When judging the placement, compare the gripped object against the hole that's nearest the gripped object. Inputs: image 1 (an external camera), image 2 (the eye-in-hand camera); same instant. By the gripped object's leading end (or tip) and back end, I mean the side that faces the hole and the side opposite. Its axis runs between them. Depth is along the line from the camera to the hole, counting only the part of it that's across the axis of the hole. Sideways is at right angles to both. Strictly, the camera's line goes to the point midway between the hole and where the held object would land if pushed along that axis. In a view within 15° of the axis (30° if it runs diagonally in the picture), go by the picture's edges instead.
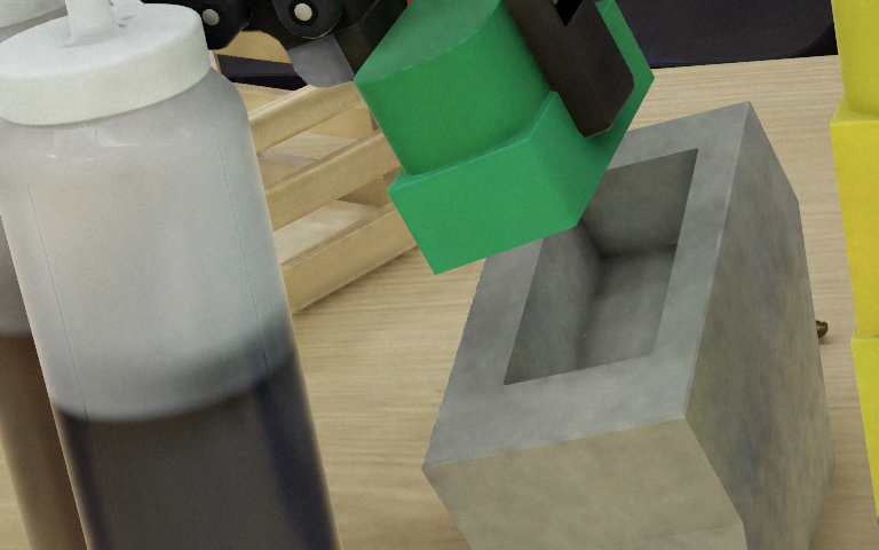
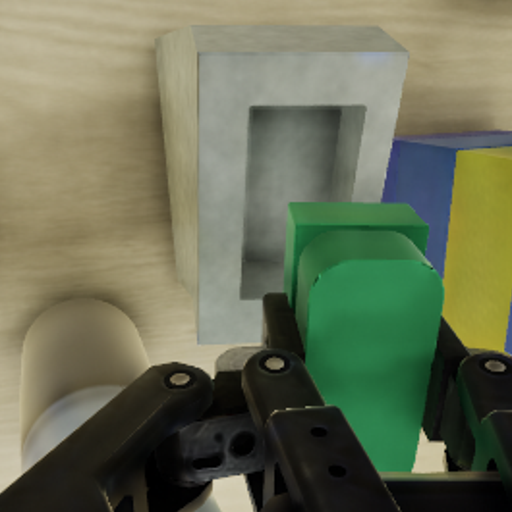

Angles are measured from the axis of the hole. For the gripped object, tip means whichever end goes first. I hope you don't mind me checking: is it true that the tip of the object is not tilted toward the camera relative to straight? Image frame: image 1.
No
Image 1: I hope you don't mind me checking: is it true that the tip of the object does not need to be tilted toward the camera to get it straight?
Yes
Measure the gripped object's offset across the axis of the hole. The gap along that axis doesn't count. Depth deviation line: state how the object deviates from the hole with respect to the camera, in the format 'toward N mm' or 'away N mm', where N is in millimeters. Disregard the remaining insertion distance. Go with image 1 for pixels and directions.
toward 15.0 mm
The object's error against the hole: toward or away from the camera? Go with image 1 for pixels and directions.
Toward
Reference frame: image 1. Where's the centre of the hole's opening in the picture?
(603, 263)
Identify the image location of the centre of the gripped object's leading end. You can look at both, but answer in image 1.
(548, 172)
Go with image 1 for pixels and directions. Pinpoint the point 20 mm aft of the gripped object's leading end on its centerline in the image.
(500, 84)
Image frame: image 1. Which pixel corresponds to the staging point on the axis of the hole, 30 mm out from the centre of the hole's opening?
(543, 152)
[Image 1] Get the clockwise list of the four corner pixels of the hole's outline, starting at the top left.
(559, 181), (699, 147), (653, 354), (502, 386)
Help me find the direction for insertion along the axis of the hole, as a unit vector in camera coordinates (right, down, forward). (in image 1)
[0.44, 0.73, 0.53]
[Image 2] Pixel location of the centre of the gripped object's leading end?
(337, 314)
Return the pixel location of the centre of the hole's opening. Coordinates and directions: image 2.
(297, 211)
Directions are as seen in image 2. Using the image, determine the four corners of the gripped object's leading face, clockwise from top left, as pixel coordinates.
(287, 202), (409, 203), (380, 409), (276, 408)
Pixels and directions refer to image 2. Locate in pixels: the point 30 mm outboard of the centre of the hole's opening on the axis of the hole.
(318, 264)
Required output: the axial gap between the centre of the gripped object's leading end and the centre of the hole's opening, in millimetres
34.5 mm
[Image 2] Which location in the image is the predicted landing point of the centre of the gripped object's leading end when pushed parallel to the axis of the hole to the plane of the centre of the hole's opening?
(311, 250)
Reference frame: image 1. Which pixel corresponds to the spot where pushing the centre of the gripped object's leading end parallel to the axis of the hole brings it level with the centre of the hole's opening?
(619, 301)
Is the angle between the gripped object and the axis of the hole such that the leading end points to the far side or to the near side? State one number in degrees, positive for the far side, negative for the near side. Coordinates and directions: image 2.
13
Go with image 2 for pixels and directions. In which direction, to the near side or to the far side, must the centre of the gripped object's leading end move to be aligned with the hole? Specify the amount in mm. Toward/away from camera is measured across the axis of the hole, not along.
Near side, 15.0 mm
